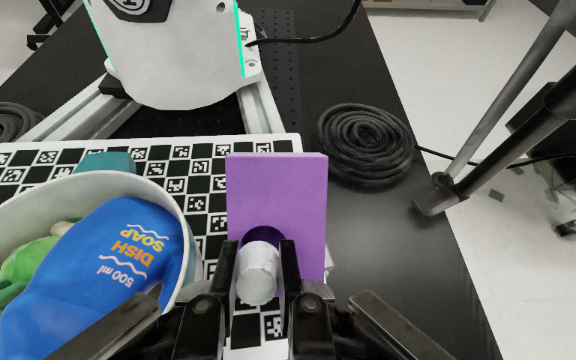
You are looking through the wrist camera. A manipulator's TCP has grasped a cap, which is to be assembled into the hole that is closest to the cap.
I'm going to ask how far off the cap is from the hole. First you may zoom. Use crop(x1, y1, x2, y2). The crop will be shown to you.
crop(200, 190, 330, 320)
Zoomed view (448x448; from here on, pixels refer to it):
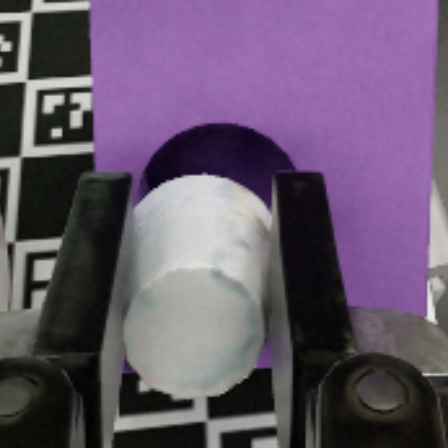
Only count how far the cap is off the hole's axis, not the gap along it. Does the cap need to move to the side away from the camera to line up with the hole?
No
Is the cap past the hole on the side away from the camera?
Yes
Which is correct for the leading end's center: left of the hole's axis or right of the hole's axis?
left
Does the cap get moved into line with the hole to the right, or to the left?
right
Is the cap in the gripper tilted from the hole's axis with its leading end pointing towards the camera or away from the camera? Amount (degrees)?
away, 3 deg
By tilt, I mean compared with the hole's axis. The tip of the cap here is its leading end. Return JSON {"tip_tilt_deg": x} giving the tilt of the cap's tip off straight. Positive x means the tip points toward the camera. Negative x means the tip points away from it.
{"tip_tilt_deg": -3}
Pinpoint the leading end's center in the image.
[200, 250]
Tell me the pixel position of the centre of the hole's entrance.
[220, 202]
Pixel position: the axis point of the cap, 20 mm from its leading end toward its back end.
[195, 317]
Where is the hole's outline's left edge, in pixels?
[134, 198]
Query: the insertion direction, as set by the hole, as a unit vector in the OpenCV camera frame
[-0.07, -0.18, 0.98]
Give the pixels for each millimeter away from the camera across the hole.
5.7
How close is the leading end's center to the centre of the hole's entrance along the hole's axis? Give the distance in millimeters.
7.9 mm
